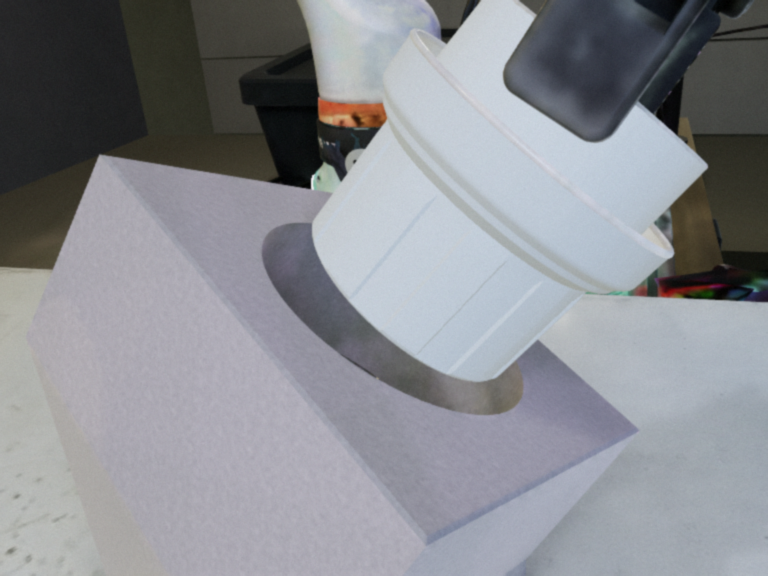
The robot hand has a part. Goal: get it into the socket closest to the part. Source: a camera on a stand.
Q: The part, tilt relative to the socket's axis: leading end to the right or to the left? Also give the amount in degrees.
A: Left, 8 deg
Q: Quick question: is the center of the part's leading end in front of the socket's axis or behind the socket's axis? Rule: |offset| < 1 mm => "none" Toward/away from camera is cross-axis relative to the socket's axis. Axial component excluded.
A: none
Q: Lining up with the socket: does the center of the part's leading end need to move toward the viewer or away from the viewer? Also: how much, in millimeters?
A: 0 mm
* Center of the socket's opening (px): (397, 308)
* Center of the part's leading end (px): (408, 293)
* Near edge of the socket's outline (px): (359, 367)
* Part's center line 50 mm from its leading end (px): (550, 131)
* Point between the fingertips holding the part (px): (558, 142)
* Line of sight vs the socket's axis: 68 deg
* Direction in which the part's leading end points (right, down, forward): [-0.60, 0.70, 0.37]
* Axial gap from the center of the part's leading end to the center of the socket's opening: 5 mm
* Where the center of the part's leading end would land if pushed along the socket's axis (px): (398, 308)
